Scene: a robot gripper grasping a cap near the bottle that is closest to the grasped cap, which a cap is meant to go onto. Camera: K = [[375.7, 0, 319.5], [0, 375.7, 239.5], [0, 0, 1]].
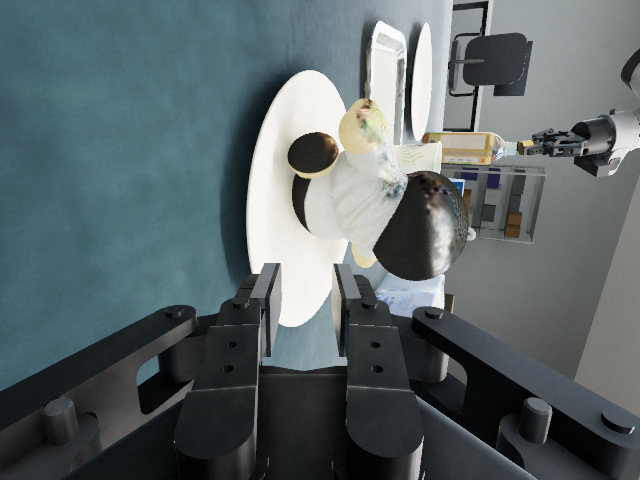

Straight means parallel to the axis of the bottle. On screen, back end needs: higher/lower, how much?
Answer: Lower, 10.8°
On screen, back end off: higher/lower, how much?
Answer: Higher, 10.8°
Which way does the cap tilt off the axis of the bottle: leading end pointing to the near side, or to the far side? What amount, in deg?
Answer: near side, 19.0 deg
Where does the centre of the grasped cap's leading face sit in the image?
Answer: (521, 148)
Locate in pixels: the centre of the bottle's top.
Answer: (516, 149)
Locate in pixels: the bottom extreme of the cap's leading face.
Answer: (521, 155)
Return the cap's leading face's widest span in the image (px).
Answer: 14 px
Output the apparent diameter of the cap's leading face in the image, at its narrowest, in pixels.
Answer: 6 px
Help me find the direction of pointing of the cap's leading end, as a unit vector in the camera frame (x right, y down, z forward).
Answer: [-0.98, 0.14, 0.11]
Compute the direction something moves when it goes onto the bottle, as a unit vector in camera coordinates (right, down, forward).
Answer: [-0.92, -0.12, 0.38]
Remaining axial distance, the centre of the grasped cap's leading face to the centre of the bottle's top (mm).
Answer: 10.3 mm
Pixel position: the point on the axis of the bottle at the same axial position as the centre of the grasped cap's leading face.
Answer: (521, 149)
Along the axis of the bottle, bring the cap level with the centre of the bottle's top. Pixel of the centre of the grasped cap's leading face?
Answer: (515, 148)
